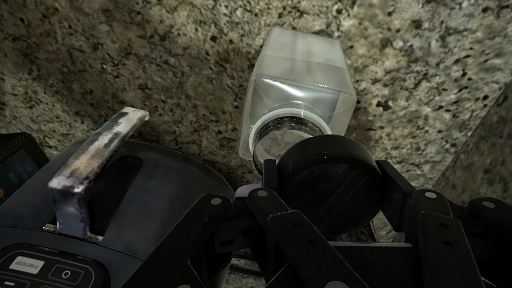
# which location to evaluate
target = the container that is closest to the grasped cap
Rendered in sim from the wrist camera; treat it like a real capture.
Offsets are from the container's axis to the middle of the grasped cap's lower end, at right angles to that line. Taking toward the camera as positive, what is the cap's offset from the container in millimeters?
4.1 mm
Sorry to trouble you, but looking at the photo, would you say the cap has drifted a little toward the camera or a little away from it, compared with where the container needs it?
toward
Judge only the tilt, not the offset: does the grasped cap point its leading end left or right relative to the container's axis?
Left
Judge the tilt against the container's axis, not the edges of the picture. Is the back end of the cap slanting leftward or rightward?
It slants rightward.
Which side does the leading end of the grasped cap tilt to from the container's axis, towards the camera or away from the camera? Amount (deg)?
Away, 2°
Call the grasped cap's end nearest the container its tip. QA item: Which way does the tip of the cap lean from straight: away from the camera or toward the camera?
The tip leans 2° away from the camera.
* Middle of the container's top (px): (289, 160)
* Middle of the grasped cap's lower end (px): (323, 176)
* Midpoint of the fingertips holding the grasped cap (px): (322, 171)
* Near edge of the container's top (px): (288, 127)
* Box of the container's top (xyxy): [250, 127, 329, 189]
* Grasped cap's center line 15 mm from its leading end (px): (328, 194)
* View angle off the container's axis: 38°
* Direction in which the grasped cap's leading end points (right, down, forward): [0.04, -0.54, 0.84]
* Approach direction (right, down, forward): [0.14, -0.57, 0.81]
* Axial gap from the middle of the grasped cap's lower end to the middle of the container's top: 18.1 mm
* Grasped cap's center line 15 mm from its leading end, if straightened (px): (324, 195)
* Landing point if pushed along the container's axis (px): (322, 156)
